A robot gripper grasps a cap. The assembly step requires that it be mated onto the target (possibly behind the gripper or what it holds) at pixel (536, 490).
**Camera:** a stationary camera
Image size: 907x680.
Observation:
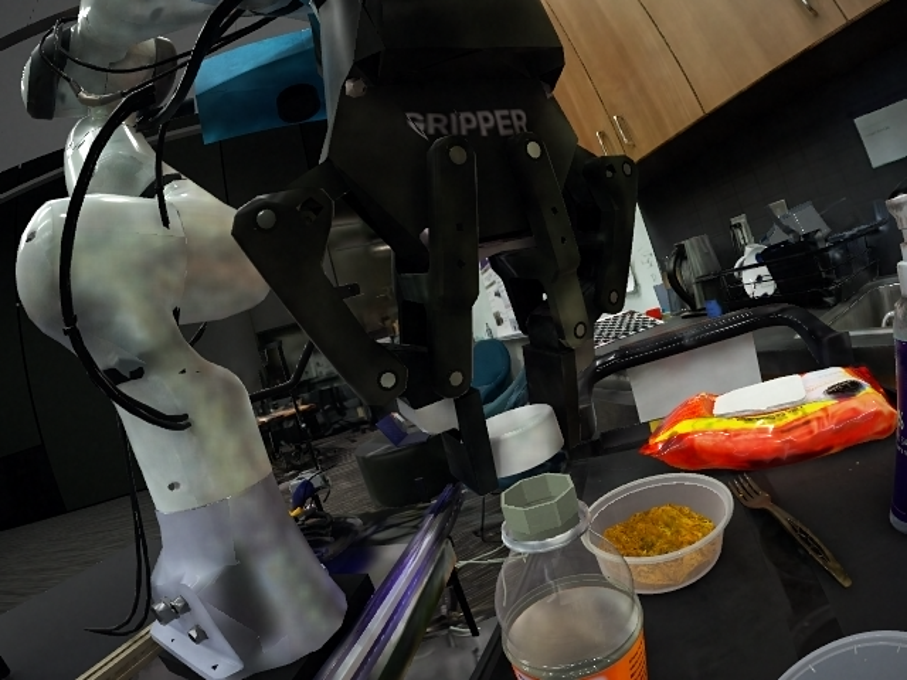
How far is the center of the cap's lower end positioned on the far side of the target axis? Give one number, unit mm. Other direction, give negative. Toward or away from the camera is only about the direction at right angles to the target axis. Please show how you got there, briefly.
Leading end at (517, 456), target at (536, 490)
Gap along the axis ≈ 15.5 mm
Pushed straight on, it lands at (528, 493)
Its miss has a component of 1.4 px closer to the camera
Scale that way ≈ 1.11 px/mm
Offset = 1.4 / 1.11 = 1.3 mm
=> -1.3

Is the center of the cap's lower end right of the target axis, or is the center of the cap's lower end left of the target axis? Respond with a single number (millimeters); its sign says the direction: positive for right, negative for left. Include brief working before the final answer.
Leading end at (517, 456), target at (536, 490)
Gap along the axis ≈ 15.5 mm
Pushed straight on, it lands at (528, 493)
Its miss has a component of 8.7 px left
Scale that way ≈ 2.72 px/mm
Offset = 8.7 / 2.72 = 3.2 mm
=> -3.2

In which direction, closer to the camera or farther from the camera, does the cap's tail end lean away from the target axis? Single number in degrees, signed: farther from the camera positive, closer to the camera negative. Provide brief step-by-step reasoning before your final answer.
Leading end at (517, 456)
10 mm back along its center line: (508, 431)
If it were straight, that would be at (510, 430)
The difference has a component of 0.2 px farther from the camera
At about 0.76 px/mm, that's 0.2 / 0.76 = 0.3 mm
Its tail end leans asin(0.3 / 10) = 2° that way, so its leading end points closer to the camera
=> +2

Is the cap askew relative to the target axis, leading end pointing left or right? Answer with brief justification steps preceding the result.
Leading end at (517, 456)
10 mm back along its center line: (508, 431)
If it were straight, that would be at (510, 430)
The difference has a component of 2.0 px left
At about 2.85 px/mm, that's 2.0 / 2.85 = 0.7 mm
Its tail end leans asin(0.7 / 10) = 4° that way, so its leading end points right
=> right

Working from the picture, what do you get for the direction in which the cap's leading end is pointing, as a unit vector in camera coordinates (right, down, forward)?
[0.35, 0.93, -0.01]
